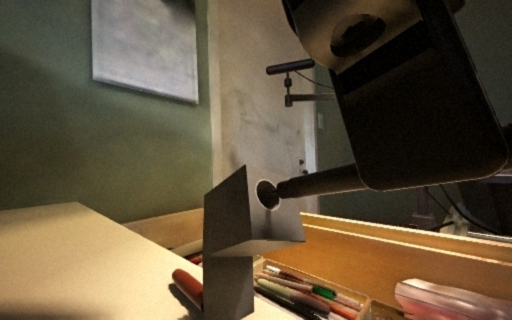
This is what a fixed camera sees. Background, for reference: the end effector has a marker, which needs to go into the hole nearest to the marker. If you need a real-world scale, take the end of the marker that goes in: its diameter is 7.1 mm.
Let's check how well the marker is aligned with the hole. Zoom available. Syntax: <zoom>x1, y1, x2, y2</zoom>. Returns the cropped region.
<zoom>220, 150, 320, 250</zoom>
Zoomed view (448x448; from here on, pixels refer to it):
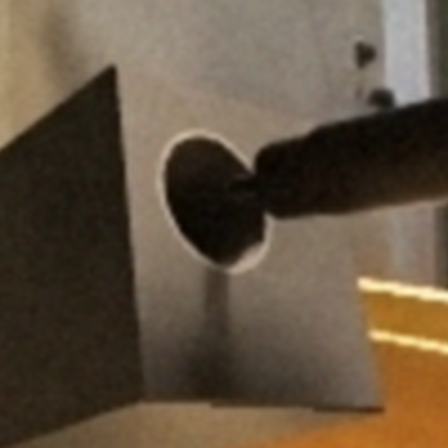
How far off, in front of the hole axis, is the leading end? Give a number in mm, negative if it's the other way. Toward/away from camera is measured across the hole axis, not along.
-0.4
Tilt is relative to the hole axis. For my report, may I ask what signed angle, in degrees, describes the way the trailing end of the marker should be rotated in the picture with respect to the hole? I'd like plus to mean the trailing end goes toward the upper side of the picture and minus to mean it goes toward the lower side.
+11°
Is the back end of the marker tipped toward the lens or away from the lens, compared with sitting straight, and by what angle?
Toward the lens, 10°
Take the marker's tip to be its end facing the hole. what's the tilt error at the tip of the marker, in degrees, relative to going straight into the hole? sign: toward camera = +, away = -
-10°
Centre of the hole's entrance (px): (216, 199)
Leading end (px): (231, 189)
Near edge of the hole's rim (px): (173, 222)
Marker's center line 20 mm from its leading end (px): (411, 155)
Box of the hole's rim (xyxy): [163, 135, 267, 267]
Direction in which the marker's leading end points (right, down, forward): [-0.58, 0.24, 0.78]
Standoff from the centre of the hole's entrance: 1.7 mm
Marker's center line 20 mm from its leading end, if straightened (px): (412, 92)
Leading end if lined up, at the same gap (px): (229, 192)
